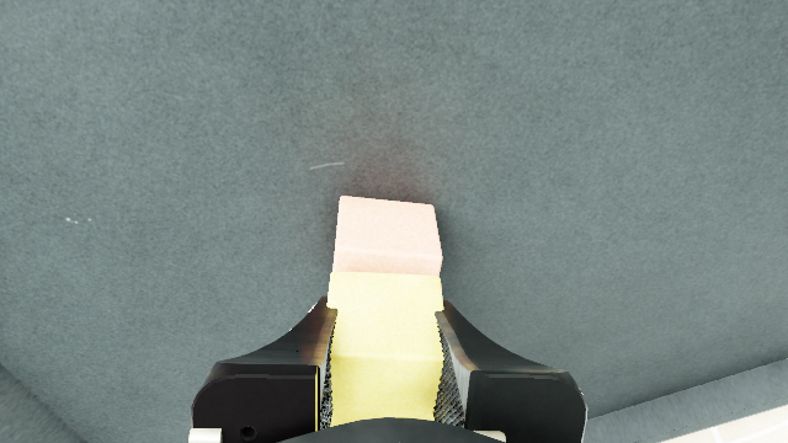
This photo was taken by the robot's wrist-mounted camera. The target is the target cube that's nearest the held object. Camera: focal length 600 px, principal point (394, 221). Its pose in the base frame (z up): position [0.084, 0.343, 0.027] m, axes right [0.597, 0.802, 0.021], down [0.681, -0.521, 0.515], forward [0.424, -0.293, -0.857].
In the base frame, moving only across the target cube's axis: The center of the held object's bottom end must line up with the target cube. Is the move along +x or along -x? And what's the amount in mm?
3.1 mm -x
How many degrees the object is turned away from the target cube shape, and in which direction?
4° counterclockwise
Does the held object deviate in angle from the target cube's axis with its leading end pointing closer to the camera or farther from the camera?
Closer
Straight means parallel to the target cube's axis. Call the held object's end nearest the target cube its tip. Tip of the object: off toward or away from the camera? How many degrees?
Toward, 6°
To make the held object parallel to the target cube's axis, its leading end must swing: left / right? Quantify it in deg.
1° left
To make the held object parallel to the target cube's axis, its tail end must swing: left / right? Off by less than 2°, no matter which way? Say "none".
none
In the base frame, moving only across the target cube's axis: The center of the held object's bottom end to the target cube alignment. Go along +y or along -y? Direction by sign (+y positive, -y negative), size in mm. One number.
2.4
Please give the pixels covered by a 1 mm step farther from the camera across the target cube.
2.4
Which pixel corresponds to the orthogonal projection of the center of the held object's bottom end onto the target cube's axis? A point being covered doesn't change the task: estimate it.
(383, 301)
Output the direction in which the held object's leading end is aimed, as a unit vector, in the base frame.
[-0.07, 0.07, -1.00]
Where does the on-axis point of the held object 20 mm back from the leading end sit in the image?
(382, 357)
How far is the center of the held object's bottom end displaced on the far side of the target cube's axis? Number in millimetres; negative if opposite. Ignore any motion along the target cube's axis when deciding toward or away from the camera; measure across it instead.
4.0
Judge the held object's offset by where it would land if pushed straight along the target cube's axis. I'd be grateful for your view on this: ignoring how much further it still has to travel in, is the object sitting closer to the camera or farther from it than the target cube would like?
farther
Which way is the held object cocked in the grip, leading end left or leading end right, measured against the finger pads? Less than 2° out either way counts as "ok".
ok
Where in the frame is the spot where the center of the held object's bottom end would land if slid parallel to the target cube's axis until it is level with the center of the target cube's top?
(382, 305)
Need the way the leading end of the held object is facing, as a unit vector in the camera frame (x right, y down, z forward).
[-0.01, -0.60, 0.80]
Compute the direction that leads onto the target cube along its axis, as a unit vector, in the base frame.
[0.00, 0.00, -1.00]
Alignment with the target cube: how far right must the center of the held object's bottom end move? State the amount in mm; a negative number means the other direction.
0.1
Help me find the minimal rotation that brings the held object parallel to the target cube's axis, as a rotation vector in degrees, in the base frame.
[-4, -4, 0]
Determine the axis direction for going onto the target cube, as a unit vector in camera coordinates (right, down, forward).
[-0.02, -0.51, 0.86]
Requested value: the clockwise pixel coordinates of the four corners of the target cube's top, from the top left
(335, 247), (443, 258), (426, 339), (326, 331)
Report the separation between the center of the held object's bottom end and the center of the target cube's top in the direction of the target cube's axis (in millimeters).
2.7
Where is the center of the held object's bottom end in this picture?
(382, 310)
